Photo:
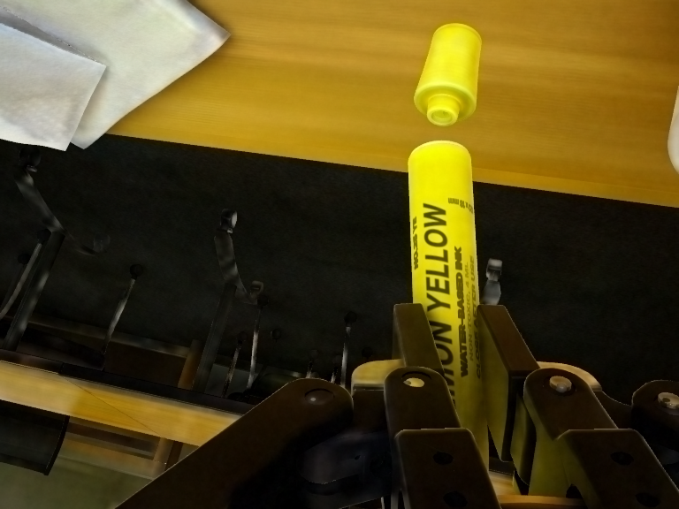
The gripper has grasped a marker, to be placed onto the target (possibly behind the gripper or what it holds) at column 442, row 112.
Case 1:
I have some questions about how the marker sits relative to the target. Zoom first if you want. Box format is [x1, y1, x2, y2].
[350, 40, 550, 240]
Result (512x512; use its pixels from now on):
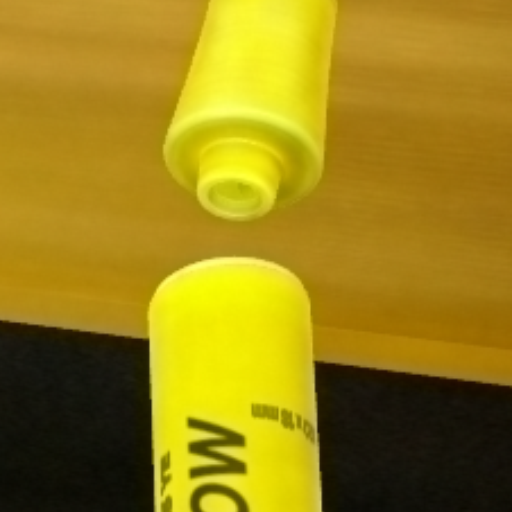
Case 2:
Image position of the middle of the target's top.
(237, 186)
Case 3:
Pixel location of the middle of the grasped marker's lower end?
(228, 299)
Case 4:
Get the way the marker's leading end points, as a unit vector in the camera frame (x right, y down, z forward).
[0.02, -0.90, 0.44]
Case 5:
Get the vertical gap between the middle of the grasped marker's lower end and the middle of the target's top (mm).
13.0
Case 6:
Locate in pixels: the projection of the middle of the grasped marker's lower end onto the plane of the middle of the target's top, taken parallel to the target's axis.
(246, 207)
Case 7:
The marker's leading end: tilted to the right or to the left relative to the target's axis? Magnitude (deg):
12 degrees left
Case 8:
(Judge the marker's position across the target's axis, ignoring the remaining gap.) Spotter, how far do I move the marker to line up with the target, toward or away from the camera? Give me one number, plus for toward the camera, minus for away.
+3.6 mm
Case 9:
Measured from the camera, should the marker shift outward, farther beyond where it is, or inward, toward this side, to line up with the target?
Inward
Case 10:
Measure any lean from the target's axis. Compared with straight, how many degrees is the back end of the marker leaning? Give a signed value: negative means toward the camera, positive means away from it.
-2°
